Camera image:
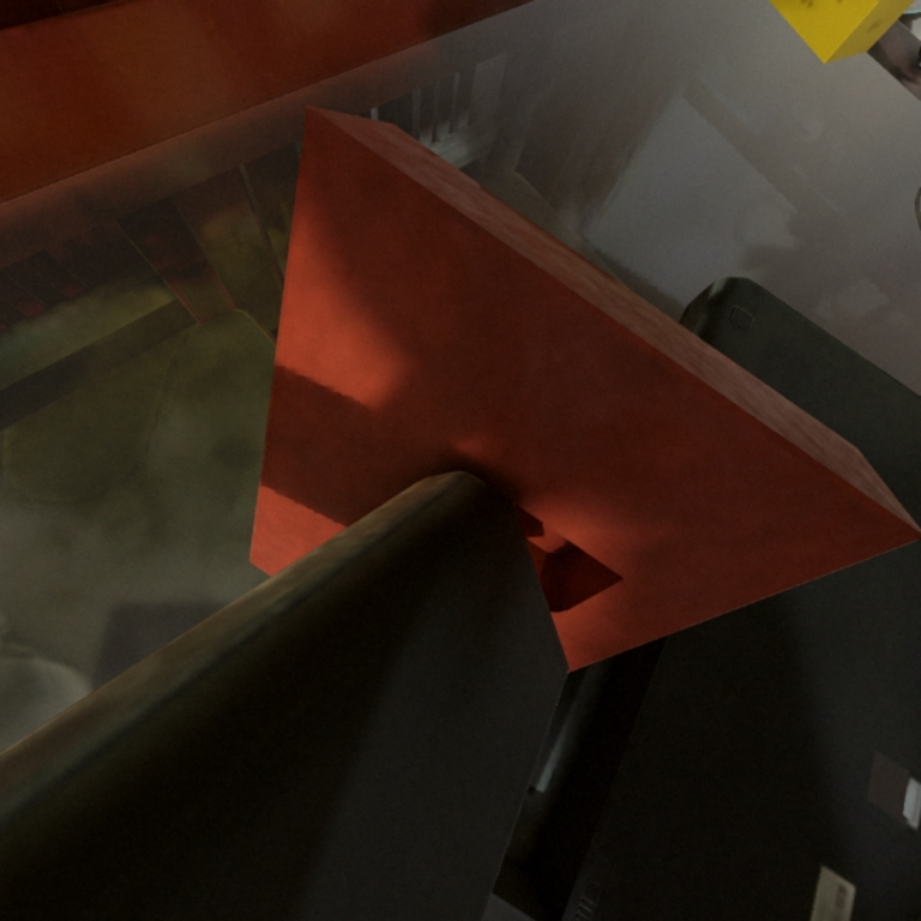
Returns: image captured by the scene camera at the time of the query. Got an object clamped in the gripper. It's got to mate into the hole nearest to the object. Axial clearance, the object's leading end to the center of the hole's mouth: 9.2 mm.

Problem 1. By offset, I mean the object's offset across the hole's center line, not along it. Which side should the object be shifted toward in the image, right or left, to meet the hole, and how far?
Right, 2.0 mm

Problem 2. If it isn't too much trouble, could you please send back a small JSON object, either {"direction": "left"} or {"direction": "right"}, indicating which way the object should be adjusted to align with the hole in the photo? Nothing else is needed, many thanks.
{"direction": "right"}

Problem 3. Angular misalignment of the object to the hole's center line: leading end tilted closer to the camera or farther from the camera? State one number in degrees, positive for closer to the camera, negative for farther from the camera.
-10

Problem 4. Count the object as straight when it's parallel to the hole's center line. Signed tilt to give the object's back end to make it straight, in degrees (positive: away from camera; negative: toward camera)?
+10°

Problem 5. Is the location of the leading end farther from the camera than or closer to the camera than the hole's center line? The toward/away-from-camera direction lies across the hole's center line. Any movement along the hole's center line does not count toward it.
closer

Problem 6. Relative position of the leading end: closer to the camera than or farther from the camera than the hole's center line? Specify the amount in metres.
0.0021 m closer

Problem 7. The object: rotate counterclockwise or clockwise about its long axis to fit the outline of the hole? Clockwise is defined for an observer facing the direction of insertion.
counterclockwise

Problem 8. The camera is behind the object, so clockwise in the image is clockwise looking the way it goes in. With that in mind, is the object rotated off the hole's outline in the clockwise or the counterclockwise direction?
It's rotated off in the clockwise direction.

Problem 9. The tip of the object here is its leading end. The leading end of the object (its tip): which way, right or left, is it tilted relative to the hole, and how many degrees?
Right, 11°

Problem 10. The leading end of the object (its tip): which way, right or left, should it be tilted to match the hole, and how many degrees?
Left, 11°

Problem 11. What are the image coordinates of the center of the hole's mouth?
x=502, y=546

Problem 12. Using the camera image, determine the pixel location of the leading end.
x=481, y=571

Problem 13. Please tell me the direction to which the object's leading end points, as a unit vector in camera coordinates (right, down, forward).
[0.50, -0.34, 0.80]

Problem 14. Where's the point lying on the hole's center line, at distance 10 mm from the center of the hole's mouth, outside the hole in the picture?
x=487, y=585

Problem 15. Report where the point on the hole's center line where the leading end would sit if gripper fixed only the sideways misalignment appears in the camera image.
x=488, y=581

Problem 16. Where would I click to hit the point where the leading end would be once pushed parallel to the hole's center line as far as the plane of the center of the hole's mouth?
x=495, y=536
